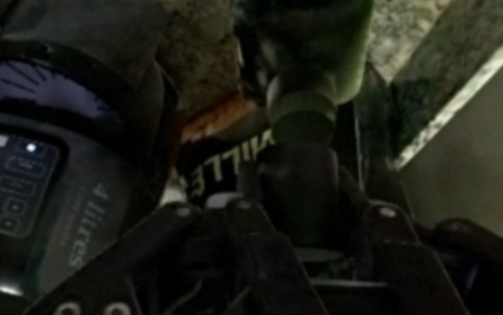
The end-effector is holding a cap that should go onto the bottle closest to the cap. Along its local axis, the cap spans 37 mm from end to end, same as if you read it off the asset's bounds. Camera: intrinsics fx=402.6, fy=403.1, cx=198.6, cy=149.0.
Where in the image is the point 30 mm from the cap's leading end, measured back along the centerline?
(297, 234)
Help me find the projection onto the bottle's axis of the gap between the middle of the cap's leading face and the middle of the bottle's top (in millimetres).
21 mm
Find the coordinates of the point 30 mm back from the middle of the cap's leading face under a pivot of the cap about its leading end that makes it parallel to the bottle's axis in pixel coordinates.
(296, 224)
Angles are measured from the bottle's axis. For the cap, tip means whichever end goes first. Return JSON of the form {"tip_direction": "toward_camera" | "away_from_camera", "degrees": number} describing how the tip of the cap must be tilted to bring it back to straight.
{"tip_direction": "away_from_camera", "degrees": 18}
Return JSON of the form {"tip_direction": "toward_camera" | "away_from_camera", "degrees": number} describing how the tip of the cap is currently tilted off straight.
{"tip_direction": "toward_camera", "degrees": 18}
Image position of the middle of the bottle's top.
(302, 133)
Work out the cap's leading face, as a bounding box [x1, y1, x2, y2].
[255, 141, 336, 171]
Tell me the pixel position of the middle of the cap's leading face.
(294, 157)
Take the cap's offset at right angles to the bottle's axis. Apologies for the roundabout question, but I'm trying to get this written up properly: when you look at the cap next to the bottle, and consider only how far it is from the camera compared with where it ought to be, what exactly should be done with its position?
Move it farther from the camera
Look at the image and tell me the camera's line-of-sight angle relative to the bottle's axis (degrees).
46 degrees
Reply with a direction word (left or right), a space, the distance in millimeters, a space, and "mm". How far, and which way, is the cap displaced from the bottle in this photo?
left 4 mm
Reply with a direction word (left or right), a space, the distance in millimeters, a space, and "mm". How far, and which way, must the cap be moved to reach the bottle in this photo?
right 4 mm
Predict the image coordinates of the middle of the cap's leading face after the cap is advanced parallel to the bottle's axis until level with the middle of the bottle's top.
(293, 120)
